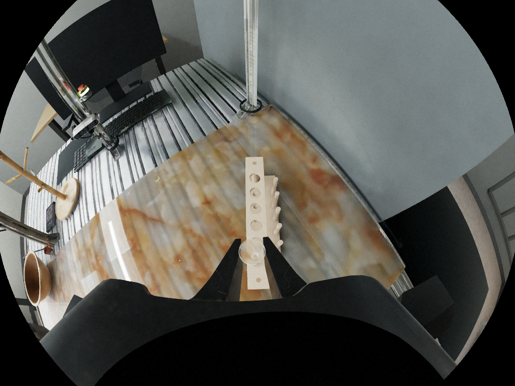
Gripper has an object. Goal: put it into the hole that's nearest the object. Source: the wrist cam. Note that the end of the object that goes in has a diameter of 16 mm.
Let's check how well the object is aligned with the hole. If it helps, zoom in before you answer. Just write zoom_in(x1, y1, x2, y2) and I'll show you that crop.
zoom_in(200, 210, 300, 310)
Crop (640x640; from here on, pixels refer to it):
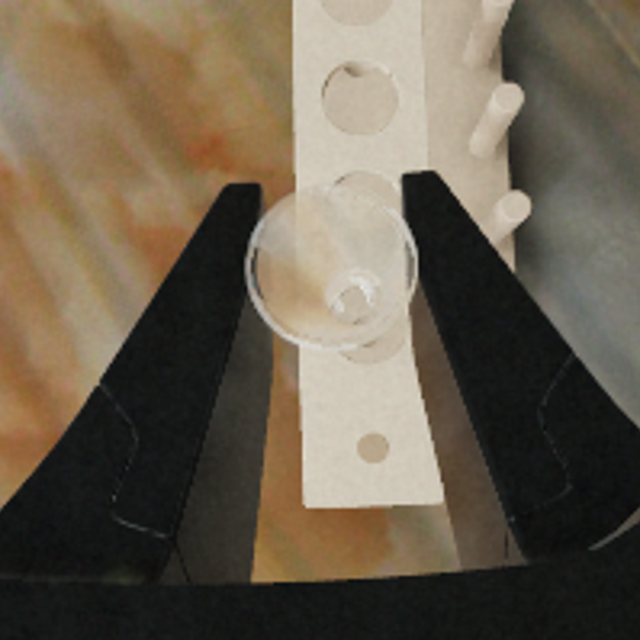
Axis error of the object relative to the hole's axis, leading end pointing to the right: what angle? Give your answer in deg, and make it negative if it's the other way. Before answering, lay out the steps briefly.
Leading end at [355, 297]
50 mm back along its center line: [352, 293]
If it were straight, that would be at [354, 284]
The difference has a component of 2.6 px to the left
At about 5.02 px/mm, that's 2.6 / 5.02 = 0.5 mm
Its back end leans asin(0.5 / 50) = 1° that way, so its leading end points to the right
So: 1
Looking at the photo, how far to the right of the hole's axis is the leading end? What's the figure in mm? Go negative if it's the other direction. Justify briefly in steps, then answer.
Leading end at [355, 297], hole at [368, 323]
Gap along the axis ≈ 3.1 mm
Pushed straight in, it lands at [355, 298]
Its miss has a component of 13.0 px to the left
Scale that way ≈ 4.11 px/mm
Offset = 13.0 / 4.11 = 3.2 mm
So: -3.2
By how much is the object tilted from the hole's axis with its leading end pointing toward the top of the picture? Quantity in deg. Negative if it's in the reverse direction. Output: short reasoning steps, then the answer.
Leading end at [355, 297]
50 mm back along its center line: [352, 293]
If it were straight, that would be at [354, 284]
The difference has a component of 8.7 px toward the bottom of the picture
At about 4.92 px/mm, that's 8.7 / 4.92 = 1.8 mm
Its back end leans asin(1.8 / 50) = 2° that way, so its leading end points toward the top of the picture
So: 2
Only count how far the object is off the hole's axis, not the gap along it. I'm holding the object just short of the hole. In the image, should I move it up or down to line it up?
down
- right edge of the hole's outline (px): [409, 323]
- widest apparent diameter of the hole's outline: 81 px
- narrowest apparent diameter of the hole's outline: 78 px
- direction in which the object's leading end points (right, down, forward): [0.00, 0.36, 0.93]
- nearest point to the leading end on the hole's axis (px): [368, 323]
